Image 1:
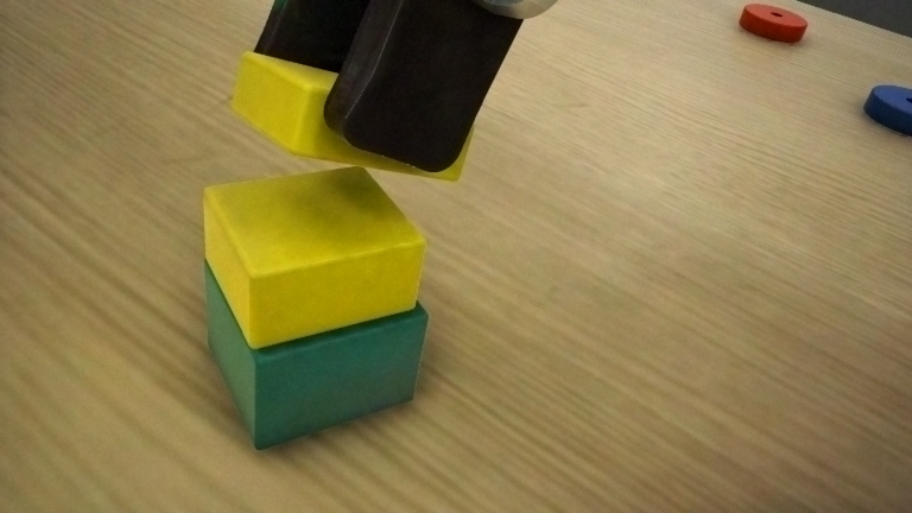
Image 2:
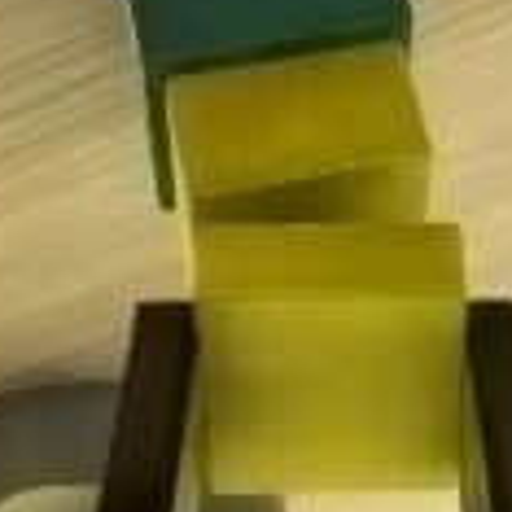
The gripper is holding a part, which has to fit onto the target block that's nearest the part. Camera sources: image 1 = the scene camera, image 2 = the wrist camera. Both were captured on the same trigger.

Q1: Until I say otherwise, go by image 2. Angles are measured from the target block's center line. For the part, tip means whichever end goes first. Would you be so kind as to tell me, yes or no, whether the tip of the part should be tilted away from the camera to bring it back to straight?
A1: No

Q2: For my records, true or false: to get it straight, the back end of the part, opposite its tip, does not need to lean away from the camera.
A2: False

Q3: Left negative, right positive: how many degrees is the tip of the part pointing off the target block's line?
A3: 10°

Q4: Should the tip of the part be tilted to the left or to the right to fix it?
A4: The tip should be tilted to the left.

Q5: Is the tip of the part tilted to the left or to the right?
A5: The tip is tilted to the right.

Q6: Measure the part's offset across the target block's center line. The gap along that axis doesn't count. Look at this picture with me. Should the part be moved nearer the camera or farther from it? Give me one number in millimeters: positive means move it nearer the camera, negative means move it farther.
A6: -5.0 mm

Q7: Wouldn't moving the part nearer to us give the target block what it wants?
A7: No
